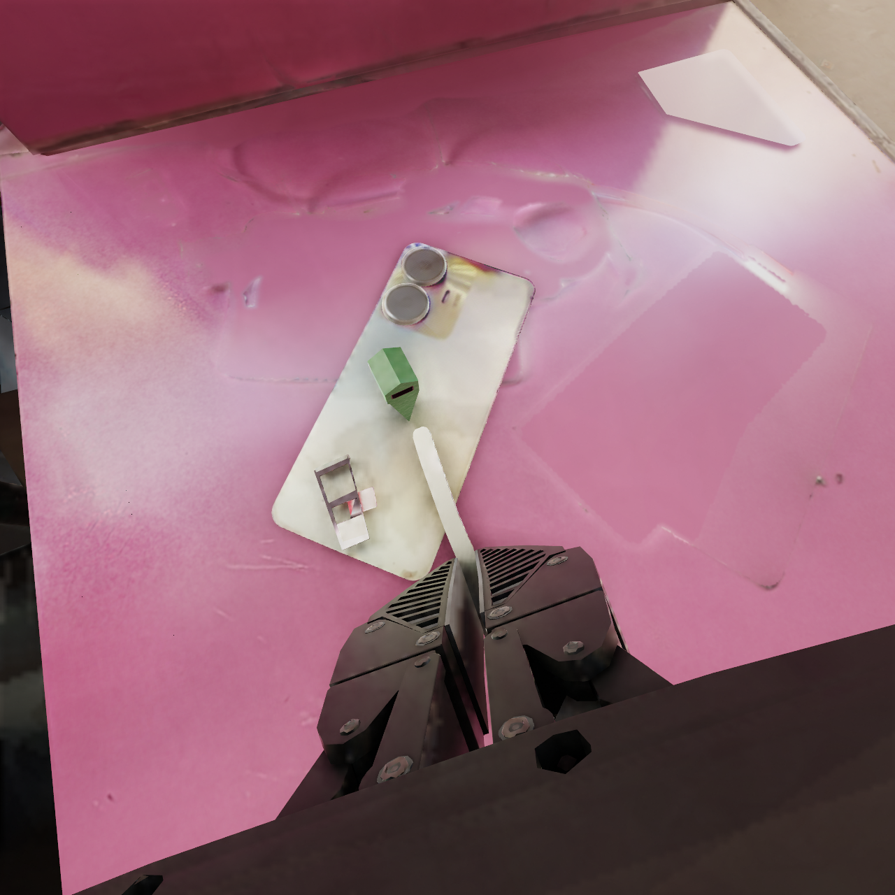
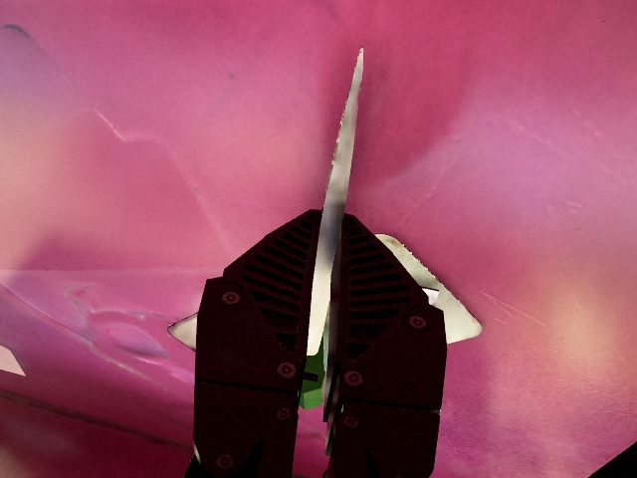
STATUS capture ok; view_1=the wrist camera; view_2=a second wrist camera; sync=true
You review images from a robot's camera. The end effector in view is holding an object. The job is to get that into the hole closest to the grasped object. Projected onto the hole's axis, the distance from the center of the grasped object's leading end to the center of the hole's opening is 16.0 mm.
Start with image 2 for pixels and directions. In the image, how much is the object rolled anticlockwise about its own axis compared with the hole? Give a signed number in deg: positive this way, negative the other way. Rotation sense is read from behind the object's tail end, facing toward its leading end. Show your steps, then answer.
Across its leading end, its midline runs from [301, 353] to [315, 353]
Matched to the hole, that would run from [301, 351] to [315, 355]
So it's rolled about 15° anticlockwise
Final answer: +15

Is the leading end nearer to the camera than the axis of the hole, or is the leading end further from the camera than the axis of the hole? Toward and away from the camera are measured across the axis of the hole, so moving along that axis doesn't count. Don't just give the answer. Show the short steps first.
Image 2: leading end at [308, 353], hole at [308, 376]
Image 1: leading end at [419, 428], hole at [402, 392]
Let g be the gap along the axis, d the offset away from image 2's camera, and s the offset to the right in image 2
s ≈ 1.0 mm
In image 2 it looks 9.5 mm out along the axis: 0.47 g + 0.88 d = 9.5
In image 1 it looks 15.4 mm out along the axis: 0.9 g + 0.42 d + 0.08 s = 15.4
Solving: g = 16.0 mm, d = 2.3 mm
Final answer: further

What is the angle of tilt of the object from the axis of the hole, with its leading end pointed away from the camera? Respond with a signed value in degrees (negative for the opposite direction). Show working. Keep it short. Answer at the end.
Leading end at [308, 353]
50 mm back along its center line: [322, 274]
If it were straight, that would be at [304, 282]
The difference has a component of 7.3 px further from the camera
At about 2.14 px/mm, that's 7.3 / 2.14 = 3.4 mm
Its tail end leans asin(3.4 / 50) = 4° that way, so its leading end points nearer to the camera
Final answer: -4

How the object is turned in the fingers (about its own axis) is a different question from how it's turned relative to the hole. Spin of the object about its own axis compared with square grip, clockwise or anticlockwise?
anticlockwise

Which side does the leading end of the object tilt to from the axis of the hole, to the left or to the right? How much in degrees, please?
8 degrees left
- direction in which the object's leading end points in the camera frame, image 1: [-0.34, -0.92, 0.18]
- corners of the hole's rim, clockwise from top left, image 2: [299, 370], [318, 374], [316, 382], [297, 378]
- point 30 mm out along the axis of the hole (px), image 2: [305, 340]
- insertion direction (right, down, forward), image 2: [0.02, 0.68, 0.74]
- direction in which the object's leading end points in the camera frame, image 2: [-0.12, 0.73, 0.68]
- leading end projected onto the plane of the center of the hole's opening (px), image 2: [309, 371]
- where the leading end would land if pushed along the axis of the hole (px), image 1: [402, 395]

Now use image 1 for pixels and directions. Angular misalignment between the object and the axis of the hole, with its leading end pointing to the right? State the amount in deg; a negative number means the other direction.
+7
